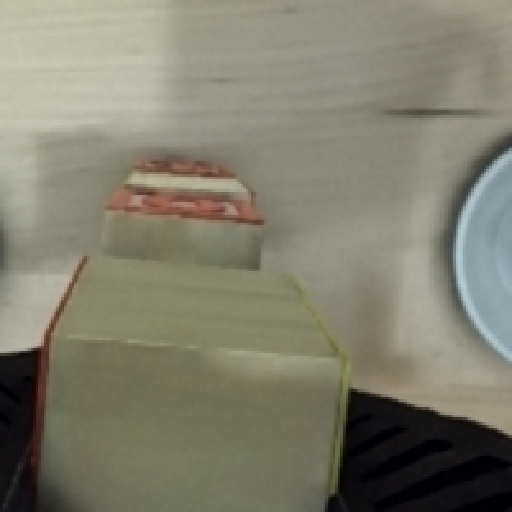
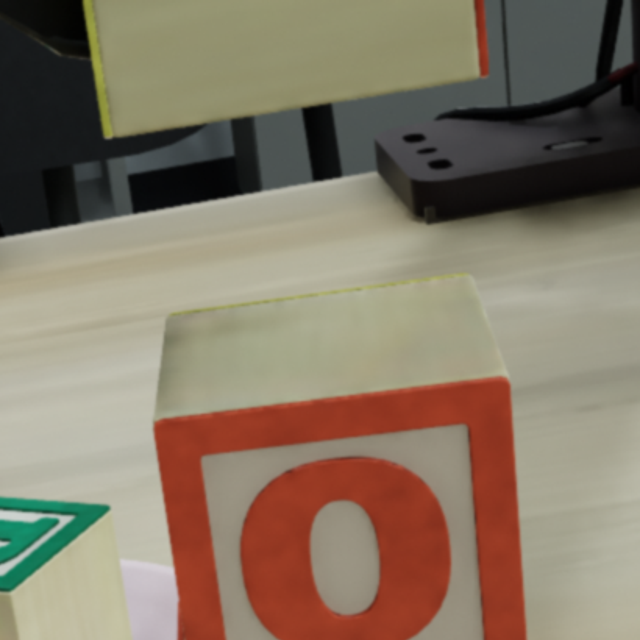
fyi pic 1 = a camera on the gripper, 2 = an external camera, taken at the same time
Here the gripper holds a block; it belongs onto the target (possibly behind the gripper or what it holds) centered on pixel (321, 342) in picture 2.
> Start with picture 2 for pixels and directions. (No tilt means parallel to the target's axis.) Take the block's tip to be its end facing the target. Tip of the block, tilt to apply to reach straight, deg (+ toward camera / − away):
-3°

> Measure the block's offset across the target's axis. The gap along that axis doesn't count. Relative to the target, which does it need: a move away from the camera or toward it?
toward

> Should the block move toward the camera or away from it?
toward

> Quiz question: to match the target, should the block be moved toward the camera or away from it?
Toward it
